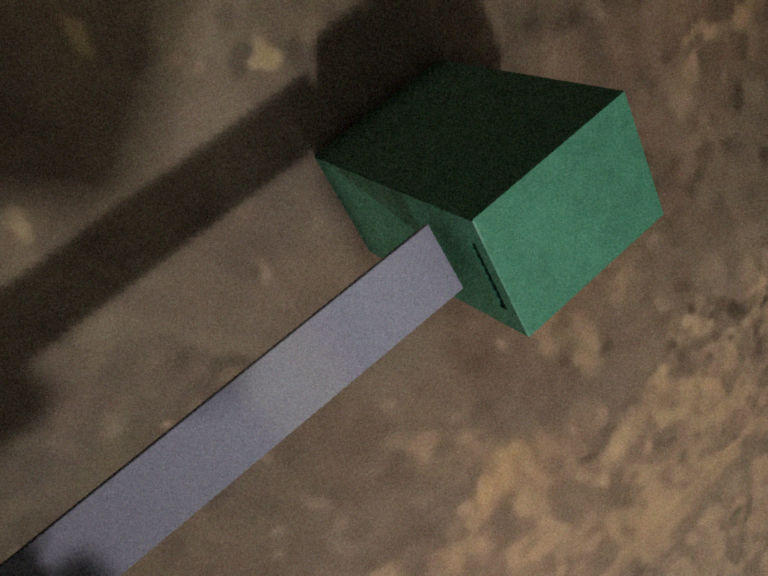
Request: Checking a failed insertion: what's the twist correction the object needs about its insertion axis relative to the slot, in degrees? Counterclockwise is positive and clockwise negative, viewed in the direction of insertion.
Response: -5.2°

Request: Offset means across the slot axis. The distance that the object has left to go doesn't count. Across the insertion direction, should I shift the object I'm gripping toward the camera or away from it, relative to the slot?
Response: I should shift it toward the camera.

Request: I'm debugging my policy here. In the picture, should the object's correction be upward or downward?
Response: Downward
